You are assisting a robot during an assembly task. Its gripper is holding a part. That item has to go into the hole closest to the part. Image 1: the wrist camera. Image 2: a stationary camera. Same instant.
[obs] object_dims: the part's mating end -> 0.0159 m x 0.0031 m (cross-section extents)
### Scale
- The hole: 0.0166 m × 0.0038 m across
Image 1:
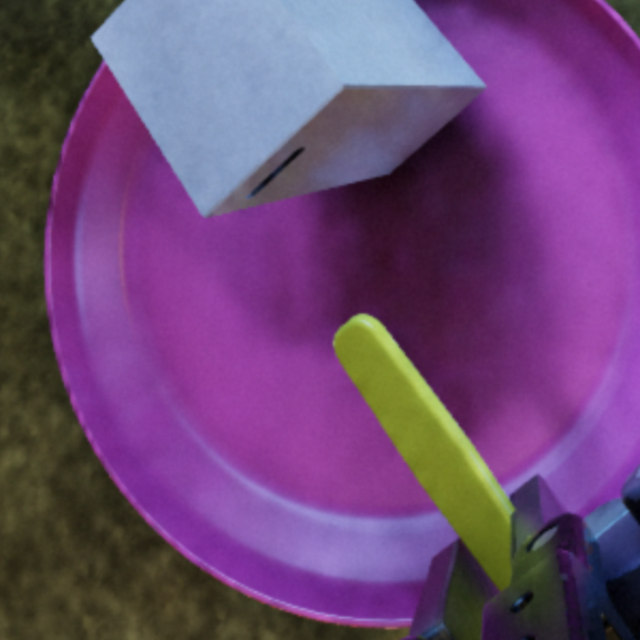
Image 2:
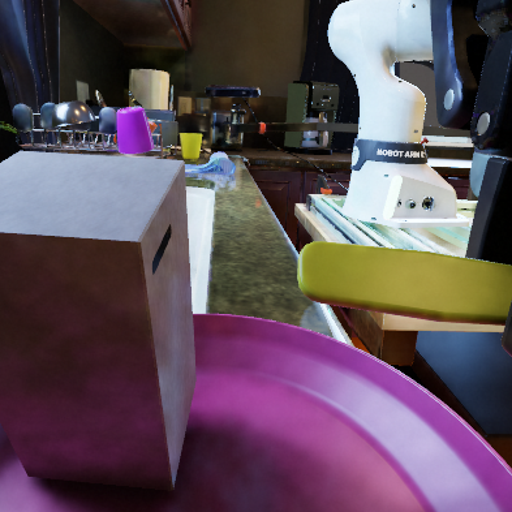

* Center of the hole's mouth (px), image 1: (275, 173)
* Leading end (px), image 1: (346, 322)
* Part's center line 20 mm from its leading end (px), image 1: (412, 417)
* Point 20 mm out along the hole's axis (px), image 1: (332, 256)
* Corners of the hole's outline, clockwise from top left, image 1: (243, 199), (298, 148), (307, 147), (253, 197)
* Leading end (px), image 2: (298, 267)
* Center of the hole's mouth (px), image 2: (162, 247)
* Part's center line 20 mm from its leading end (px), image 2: (390, 280)
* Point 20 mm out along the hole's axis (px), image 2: (248, 253)
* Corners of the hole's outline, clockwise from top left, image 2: (170, 222), (171, 234), (153, 277), (151, 263)
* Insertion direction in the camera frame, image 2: [-1.00, -0.06, 0.05]
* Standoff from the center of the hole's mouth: 31 mm
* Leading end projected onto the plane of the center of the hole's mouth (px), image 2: (156, 257)
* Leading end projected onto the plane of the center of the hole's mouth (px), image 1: (256, 188)
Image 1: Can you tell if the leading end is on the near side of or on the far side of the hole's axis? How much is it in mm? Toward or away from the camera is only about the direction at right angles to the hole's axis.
2 mm to the far side
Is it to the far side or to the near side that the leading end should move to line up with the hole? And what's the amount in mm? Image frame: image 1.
2 mm to the near side
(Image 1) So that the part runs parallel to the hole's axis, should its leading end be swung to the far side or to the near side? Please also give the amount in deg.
3.6° to the far side
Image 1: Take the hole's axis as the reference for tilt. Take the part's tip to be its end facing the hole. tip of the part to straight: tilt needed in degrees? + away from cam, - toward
+3.6°
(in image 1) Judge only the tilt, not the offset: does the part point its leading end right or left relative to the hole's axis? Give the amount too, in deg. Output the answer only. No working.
1.1° left
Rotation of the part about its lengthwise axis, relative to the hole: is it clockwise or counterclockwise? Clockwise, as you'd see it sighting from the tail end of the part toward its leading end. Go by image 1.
Counterclockwise
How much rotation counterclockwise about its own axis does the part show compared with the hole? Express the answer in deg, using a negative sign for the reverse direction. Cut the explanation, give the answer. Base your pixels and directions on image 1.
22.6
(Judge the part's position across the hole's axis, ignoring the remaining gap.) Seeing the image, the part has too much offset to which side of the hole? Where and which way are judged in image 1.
The left
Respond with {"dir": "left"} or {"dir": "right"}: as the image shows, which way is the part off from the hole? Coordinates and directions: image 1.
{"dir": "left"}
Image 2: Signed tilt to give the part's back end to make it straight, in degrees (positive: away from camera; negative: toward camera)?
-1.7°
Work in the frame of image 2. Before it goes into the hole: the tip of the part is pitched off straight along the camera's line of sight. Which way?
Toward the lens
